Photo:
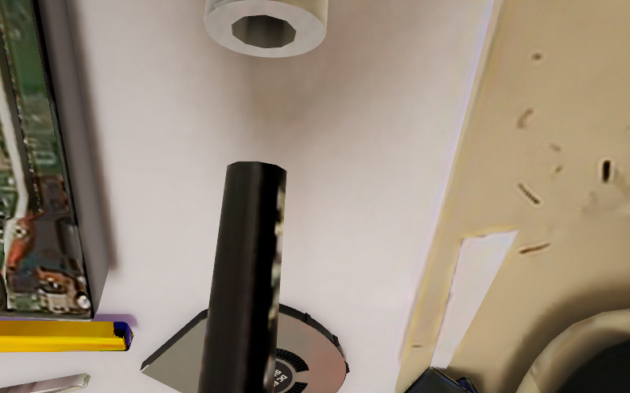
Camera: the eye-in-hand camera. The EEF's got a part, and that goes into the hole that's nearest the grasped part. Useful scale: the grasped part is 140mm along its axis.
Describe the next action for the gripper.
Tilt the part's back end 6° away from the viewer, pivoting on its leading end. Move the part 0.7 mm to the left. Then push it straight in.

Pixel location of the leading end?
[257, 169]

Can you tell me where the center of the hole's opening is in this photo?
[264, 33]

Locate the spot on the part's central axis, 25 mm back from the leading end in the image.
[241, 347]

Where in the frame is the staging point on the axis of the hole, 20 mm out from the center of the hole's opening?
[255, 150]

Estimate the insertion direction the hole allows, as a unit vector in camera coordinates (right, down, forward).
[0.08, -0.98, 0.18]

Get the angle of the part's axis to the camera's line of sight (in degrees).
78°

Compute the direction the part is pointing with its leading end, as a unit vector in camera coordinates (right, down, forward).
[0.09, -0.96, 0.28]

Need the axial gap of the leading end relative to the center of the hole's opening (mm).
22.9 mm

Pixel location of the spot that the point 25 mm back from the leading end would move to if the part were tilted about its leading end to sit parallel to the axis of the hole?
[243, 341]

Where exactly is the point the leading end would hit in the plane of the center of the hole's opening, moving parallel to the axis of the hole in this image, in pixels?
[268, 33]

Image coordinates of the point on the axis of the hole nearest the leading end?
[253, 168]

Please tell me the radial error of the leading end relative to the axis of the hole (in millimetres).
0.7 mm
